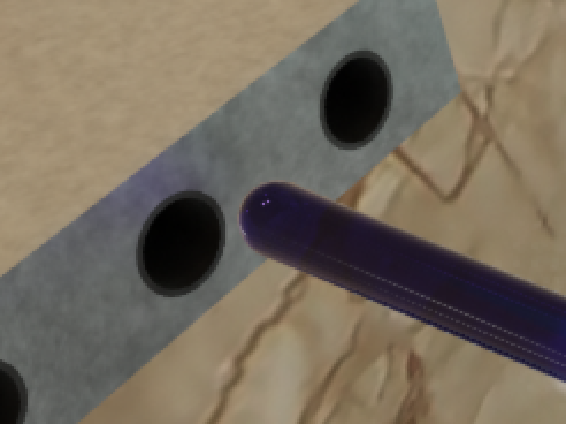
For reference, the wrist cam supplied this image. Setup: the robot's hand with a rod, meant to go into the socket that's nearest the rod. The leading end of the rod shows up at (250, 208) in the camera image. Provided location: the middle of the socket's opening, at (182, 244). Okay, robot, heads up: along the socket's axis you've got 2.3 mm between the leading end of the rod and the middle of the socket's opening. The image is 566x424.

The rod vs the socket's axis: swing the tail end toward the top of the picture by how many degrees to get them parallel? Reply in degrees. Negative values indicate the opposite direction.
1
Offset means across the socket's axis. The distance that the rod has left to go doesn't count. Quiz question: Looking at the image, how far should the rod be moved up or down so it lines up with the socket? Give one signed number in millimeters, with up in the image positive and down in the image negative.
-4.7 mm
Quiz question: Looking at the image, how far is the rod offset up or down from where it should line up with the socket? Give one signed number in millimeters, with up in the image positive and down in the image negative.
+4.7 mm
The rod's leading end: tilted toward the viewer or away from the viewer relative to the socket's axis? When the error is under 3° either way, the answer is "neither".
neither
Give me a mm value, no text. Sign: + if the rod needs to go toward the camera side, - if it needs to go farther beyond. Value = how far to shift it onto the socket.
2.8
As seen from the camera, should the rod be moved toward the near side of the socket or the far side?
near
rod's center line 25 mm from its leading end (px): (503, 313)
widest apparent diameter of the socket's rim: 96 px
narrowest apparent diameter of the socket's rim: 72 px
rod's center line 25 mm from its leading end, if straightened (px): (504, 306)
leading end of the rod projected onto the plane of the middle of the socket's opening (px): (229, 199)
